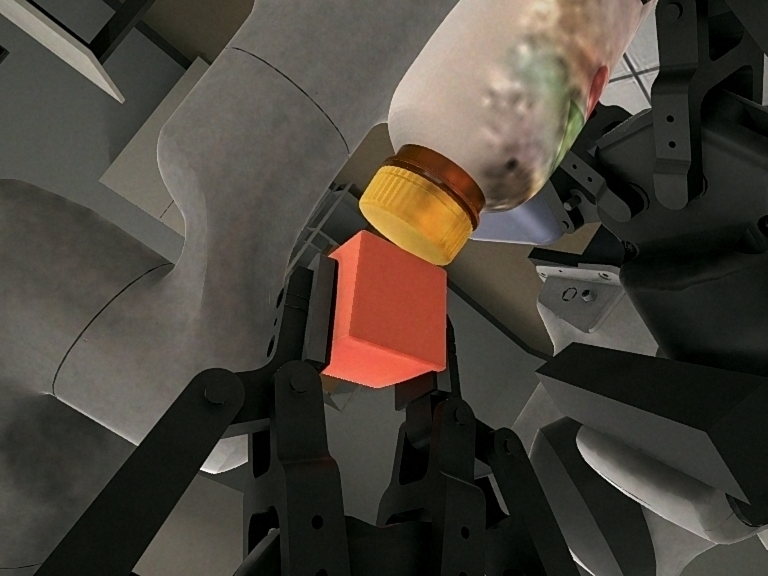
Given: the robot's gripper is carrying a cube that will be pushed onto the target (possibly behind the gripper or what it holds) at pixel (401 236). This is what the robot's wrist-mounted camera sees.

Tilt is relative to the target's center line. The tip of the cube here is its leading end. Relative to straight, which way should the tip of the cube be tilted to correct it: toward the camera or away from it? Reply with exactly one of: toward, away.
toward
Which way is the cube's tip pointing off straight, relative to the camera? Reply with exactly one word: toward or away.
away
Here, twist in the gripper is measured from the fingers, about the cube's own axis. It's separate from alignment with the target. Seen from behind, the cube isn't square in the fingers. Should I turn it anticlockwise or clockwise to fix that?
anticlockwise
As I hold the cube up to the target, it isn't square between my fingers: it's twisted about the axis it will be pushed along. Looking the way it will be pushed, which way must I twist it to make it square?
Counterclockwise
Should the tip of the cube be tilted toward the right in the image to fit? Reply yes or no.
yes
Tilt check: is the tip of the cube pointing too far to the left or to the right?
left
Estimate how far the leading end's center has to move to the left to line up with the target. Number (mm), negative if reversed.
-0.6
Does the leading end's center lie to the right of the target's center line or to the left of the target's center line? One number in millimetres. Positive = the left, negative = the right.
0.6
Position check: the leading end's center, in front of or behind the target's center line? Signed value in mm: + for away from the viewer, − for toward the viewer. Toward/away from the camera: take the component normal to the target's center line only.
0.4
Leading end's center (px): (375, 270)
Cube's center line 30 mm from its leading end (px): (367, 352)
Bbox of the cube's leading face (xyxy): [306, 226, 448, 302]
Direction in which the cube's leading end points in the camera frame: [0.08, -0.88, 0.47]
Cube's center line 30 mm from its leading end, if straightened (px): (325, 342)
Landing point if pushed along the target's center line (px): (400, 235)
